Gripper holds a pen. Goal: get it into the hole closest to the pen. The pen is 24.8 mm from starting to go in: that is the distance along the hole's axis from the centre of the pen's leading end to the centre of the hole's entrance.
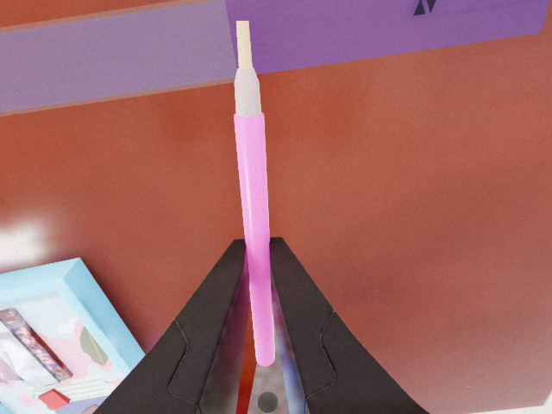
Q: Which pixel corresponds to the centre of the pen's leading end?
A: x=265, y=357

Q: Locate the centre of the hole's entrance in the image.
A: x=267, y=402

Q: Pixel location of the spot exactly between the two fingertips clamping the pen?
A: x=256, y=250

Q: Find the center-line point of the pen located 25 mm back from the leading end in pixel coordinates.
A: x=262, y=309

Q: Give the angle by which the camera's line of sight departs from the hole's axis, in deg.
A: 29

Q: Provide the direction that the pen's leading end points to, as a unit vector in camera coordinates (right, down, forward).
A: [0.03, 0.88, 0.47]

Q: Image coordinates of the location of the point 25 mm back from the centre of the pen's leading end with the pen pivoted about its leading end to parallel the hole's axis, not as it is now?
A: x=263, y=310

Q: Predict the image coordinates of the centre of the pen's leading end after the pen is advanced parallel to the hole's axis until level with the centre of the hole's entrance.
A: x=267, y=395

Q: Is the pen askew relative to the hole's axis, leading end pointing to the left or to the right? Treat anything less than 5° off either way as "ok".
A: ok

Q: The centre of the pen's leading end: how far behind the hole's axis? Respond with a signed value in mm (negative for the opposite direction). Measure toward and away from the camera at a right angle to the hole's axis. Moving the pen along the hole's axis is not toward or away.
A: 2.6

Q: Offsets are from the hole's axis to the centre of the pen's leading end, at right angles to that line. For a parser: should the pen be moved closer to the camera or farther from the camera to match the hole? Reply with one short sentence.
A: It should be moved closer to the camera.

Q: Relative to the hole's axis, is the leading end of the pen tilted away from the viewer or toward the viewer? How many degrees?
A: 1° toward
